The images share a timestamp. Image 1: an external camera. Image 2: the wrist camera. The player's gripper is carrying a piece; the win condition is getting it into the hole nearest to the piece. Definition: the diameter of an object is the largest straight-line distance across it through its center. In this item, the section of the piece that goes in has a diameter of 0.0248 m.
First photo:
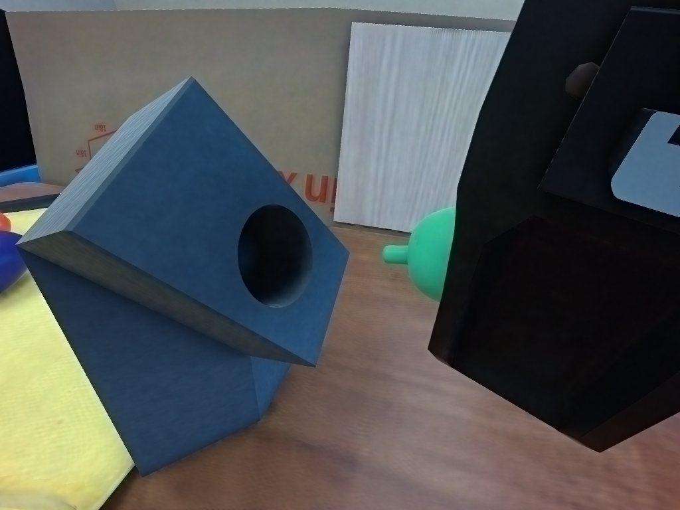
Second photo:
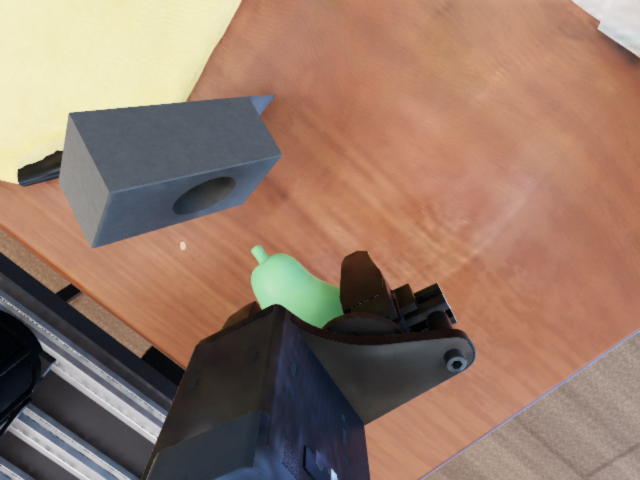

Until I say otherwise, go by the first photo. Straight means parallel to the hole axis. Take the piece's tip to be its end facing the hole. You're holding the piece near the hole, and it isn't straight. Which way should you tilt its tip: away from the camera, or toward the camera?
away
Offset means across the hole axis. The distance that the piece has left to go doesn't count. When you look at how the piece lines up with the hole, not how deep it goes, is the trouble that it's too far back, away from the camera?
Yes
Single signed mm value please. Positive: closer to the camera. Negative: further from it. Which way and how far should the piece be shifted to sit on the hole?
7.3
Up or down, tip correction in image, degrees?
Down 5°
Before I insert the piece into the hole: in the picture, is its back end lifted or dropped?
Dropped
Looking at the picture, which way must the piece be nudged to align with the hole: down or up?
Up
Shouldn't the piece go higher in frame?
Yes
